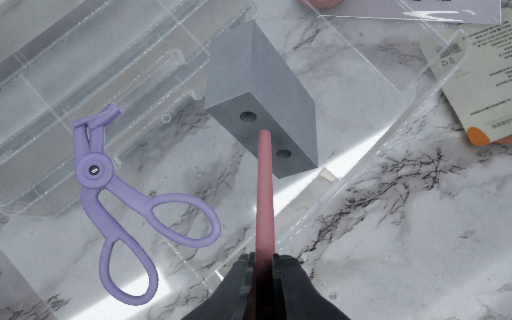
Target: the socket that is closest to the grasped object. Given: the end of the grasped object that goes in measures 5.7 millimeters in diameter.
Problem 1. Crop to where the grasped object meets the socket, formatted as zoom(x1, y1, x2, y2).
zoom(230, 100, 340, 210)
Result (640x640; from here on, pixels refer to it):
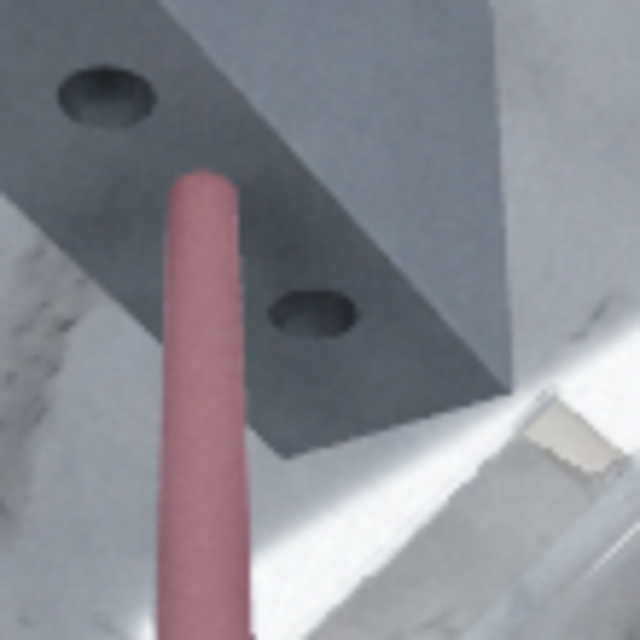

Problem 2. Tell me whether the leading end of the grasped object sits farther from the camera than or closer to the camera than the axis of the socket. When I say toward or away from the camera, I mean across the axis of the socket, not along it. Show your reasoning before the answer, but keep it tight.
Leading end at [201, 186], socket at [106, 98]
Gap along the axis ≈ 5.3 mm
Pushed straight in, it lands at [203, 125]
Its miss has a component of 23.3 px farther from the camera
Scale that way ≈ 9.29 px/mm
Offset = 23.3 / 9.29 = 2.5 mm
Answer: farther
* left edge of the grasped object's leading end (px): [166, 185]
